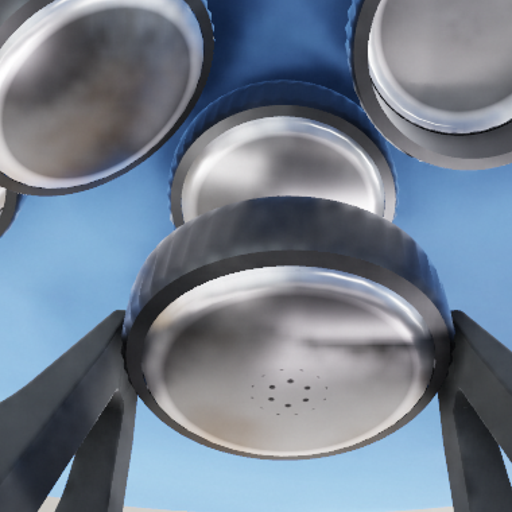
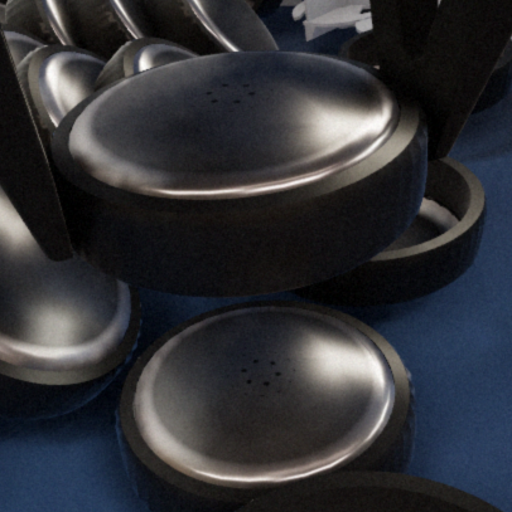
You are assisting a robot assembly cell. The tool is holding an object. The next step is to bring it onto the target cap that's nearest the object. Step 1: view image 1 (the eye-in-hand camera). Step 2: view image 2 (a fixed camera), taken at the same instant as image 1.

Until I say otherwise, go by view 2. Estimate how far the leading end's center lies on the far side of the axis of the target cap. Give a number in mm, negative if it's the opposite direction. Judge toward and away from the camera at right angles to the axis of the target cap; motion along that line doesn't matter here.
1.9

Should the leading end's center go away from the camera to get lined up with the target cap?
no

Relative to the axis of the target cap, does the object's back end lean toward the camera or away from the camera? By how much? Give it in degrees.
toward, 1°

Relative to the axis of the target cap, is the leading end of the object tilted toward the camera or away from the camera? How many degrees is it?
away, 1°
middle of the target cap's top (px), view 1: (283, 217)
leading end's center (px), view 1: (287, 323)
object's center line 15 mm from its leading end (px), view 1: (289, 387)
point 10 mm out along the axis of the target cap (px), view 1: (283, 242)
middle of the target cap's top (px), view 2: (260, 371)
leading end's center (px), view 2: (240, 190)
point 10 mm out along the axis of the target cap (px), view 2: (256, 330)
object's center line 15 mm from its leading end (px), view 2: (231, 102)
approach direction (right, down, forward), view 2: [0.10, 0.79, 0.60]
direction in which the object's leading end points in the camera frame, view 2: [0.09, 0.78, 0.61]
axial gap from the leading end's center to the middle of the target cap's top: 37.5 mm
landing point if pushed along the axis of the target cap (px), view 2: (258, 365)
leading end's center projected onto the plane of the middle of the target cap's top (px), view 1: (284, 211)

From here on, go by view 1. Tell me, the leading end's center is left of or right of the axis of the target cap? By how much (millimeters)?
right, 0.3 mm
